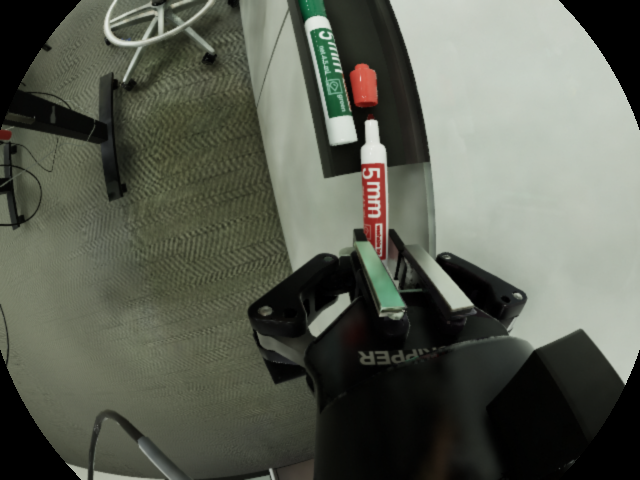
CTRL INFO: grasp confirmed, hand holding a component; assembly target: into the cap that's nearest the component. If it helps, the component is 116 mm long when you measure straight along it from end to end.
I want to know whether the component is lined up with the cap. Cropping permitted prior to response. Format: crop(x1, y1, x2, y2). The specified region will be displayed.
crop(320, 70, 420, 170)
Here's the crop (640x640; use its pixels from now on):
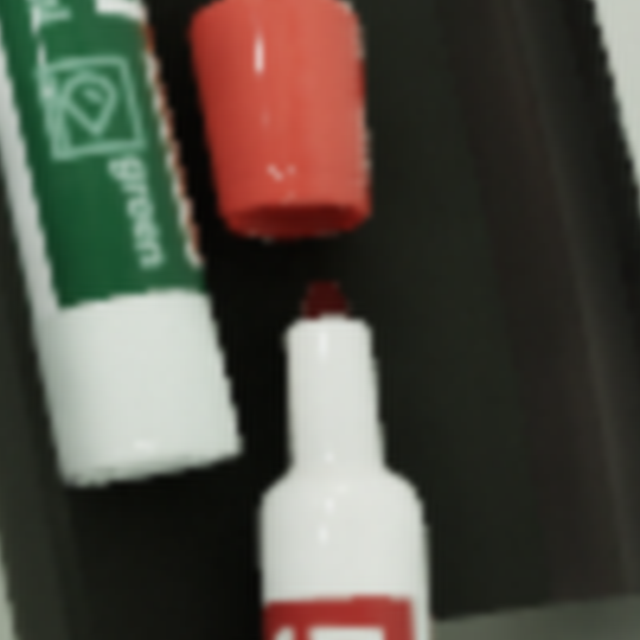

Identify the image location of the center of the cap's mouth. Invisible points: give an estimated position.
[296, 220]

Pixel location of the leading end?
[323, 283]

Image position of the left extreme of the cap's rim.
[232, 225]

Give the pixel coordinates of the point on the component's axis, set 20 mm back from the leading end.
[337, 462]

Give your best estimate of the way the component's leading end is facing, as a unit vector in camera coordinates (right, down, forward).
[-0.06, -0.97, -0.25]

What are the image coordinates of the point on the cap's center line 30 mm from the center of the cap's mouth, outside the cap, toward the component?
[320, 492]

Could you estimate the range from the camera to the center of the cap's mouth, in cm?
16.6 cm

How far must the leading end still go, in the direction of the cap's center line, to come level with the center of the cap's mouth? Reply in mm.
7 mm

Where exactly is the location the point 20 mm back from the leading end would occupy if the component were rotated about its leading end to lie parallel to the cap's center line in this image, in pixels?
[339, 463]

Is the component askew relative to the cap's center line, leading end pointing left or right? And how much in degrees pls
0.4° right

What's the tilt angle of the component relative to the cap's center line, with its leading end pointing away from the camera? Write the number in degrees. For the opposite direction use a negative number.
2.4

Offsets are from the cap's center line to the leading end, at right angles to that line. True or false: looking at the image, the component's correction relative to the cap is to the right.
False

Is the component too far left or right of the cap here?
right

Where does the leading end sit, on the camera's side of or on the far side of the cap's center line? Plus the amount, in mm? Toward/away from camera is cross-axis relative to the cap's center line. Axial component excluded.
Unclear from this view: probably between 4 mm to the camera's side and 8 mm to the far side. A closer look or another angle would help.
